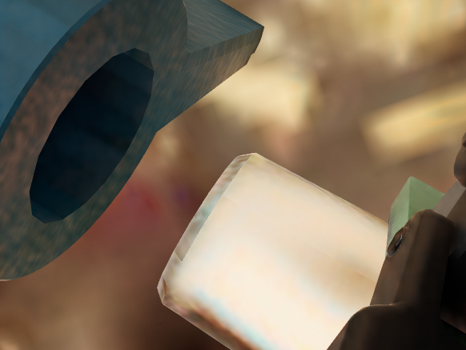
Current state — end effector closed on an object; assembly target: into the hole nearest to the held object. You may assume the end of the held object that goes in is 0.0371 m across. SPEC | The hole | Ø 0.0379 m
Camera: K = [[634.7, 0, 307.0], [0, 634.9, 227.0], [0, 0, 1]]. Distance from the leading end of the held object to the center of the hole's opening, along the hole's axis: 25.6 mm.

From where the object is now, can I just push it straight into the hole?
No. Tilt the object's back end 4.2 degrees closer to the camera, pivoting on its leading end. Move the object 3.7 mm up in the image. Then push it straight in.
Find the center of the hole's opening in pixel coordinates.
(97, 138)
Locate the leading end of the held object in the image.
(199, 222)
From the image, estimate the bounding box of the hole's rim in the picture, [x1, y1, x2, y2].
[30, 47, 154, 222]
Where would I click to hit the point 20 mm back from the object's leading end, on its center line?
(289, 275)
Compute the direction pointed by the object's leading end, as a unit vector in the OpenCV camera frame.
[-0.86, -0.51, -0.05]
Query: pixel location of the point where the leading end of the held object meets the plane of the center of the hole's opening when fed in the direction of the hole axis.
(85, 154)
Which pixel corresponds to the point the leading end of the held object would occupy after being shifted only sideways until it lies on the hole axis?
(210, 206)
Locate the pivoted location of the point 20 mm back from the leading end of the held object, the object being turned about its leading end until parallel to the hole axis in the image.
(289, 275)
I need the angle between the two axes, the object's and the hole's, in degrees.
4.2
